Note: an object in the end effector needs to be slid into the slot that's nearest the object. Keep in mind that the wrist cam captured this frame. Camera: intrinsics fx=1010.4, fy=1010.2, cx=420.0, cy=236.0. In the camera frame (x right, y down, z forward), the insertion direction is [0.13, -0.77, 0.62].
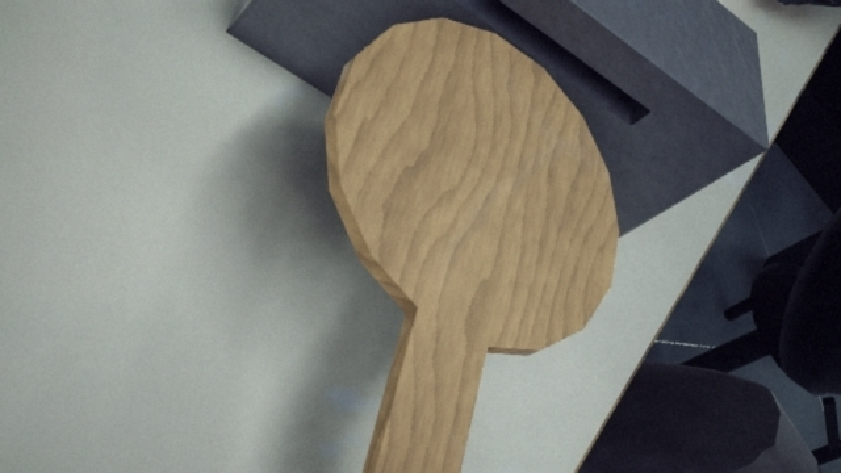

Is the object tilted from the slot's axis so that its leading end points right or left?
right
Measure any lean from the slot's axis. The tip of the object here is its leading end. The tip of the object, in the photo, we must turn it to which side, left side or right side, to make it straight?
left
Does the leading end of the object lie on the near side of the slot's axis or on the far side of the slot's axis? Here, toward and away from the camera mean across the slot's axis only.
far side
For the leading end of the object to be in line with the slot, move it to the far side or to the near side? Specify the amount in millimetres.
near side, 2 mm
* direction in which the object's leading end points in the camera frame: [0.22, -0.82, 0.53]
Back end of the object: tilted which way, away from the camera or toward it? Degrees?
Away from the camera, 6°
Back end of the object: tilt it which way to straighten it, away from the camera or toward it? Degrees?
Toward the camera, 6°
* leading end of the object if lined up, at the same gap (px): (523, 49)
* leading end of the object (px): (514, 54)
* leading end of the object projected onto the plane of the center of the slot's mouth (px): (515, 40)
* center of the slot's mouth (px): (525, 35)
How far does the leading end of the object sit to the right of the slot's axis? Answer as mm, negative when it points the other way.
-2
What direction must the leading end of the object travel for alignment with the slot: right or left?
right
